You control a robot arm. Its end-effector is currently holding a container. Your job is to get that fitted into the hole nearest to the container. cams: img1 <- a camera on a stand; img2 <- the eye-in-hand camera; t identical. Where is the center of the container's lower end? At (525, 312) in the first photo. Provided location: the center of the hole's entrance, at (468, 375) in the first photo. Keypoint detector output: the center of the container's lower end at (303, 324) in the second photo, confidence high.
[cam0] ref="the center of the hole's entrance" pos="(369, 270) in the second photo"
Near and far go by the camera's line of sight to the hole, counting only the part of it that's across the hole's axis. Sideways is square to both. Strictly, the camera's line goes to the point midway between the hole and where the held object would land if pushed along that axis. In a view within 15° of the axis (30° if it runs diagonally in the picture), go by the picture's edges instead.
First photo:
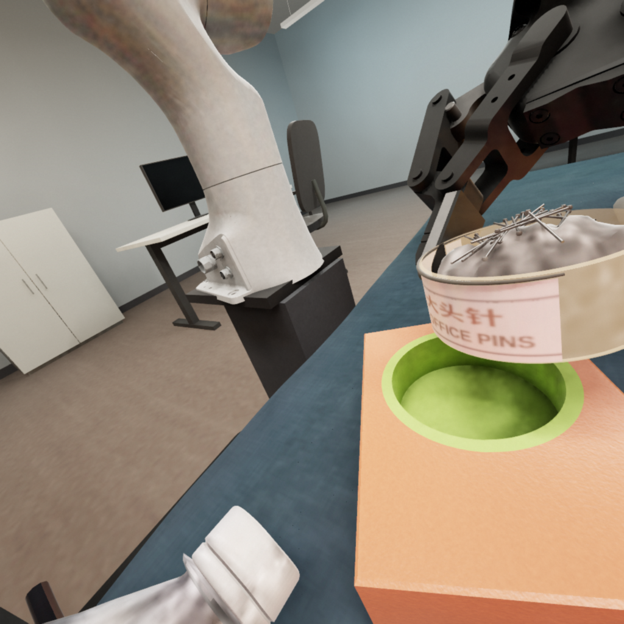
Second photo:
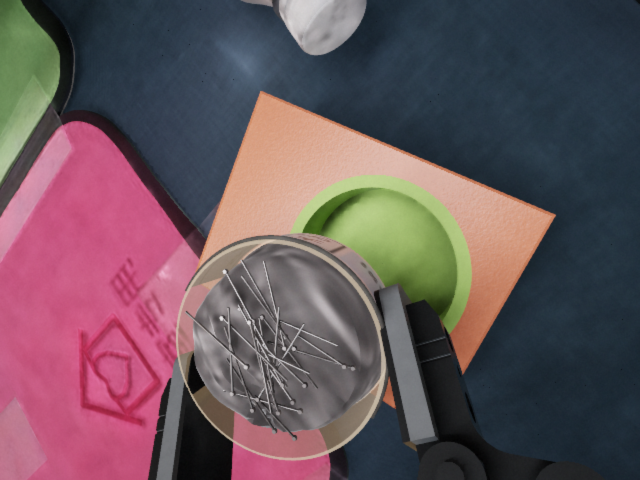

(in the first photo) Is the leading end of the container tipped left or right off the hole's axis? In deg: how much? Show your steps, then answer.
Leading end at (525, 312)
30 mm back along its center line: (516, 224)
If it were straight, that would be at (526, 224)
The difference has a component of 8.9 px left
At about 4.2 px/mm, that's 8.9 / 4.2 = 2.1 mm
Its tail end leans asin(2.1 / 30) = 4° that way, so its leading end points right
Answer: 4 degrees right

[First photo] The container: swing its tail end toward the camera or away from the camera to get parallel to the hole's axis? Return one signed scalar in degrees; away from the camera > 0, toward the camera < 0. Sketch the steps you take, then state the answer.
If it were straight, the container would be seen about 59° from end-on
It's seen about 62° from end-on
Its tail end leans 62 - 59 = 3° away from the camera, so its leading end points toward the camera
Answer: -3

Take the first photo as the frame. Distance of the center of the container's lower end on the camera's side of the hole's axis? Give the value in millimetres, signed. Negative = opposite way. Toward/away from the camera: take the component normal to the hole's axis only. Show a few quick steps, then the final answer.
The first photo: leading end at (525, 312), hole at (468, 375)
The second photo: leading end at (303, 324), hole at (369, 270)
Let g be the gap along the axis, d the offset away from the first photo's camera, and s the offset to the right in the first photo
s ≈ 18.8 mm
In the first photo it looks 20.6 mm out along the axis: 0.75 g + 0.66 d - 0.06 s = 20.6
In the second photo it looks 4.0 mm across the axis (down is positive): 0.96 d + 0.28 s = 4.0
Solving: g = 30.1 mm, d = -1.3 mm
Answer: +1.3
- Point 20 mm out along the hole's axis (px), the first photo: (464, 335)
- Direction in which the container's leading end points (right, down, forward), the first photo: [0.32, 0.88, 0.34]
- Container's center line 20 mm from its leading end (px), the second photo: (279, 345)
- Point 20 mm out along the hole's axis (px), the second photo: (353, 280)
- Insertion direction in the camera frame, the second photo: [0.38, -0.08, 0.92]
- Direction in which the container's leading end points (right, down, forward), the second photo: [0.28, -0.08, 0.96]
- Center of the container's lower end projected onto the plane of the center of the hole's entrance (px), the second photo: (335, 302)
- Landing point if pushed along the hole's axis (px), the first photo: (524, 381)

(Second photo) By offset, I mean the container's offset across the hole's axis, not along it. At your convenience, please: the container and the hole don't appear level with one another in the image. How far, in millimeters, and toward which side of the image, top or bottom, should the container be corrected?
Toward the top, 13.4 mm

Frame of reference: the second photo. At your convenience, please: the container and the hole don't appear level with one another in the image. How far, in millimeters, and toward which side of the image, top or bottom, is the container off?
Toward the bottom, 13.4 mm
